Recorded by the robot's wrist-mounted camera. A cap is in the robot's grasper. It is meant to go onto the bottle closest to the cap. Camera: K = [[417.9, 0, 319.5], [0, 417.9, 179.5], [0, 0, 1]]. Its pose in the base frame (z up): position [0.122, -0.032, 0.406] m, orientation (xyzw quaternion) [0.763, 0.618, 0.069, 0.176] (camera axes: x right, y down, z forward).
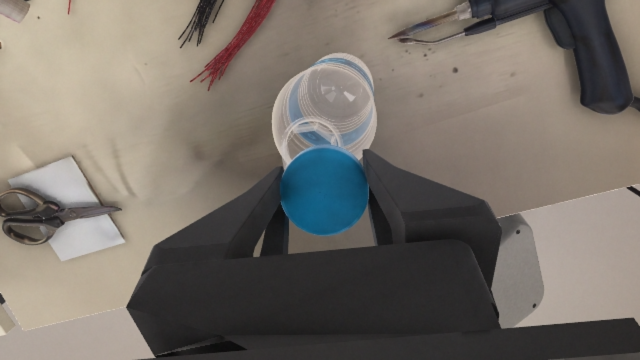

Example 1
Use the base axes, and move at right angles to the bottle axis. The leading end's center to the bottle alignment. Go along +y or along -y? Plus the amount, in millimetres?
-y, 10.5 mm
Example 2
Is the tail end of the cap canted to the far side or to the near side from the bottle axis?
near side
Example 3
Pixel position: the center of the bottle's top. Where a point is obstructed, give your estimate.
[308, 155]
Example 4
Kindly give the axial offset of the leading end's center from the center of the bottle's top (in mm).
33.0 mm
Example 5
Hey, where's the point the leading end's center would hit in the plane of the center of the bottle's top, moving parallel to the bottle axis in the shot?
[332, 160]
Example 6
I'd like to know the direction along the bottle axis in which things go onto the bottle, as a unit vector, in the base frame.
[0.00, 0.00, -1.00]
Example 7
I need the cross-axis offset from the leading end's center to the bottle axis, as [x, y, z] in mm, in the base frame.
[-4.3, -10.5, 0.0]
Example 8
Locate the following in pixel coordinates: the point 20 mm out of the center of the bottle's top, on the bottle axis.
[301, 169]
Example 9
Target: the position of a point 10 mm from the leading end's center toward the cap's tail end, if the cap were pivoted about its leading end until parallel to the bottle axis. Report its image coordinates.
[322, 196]
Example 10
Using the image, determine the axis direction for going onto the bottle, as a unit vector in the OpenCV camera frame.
[0.11, -0.35, 0.93]
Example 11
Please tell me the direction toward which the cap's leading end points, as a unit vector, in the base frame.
[0.18, -0.09, -0.98]
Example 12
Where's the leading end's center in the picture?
[325, 186]
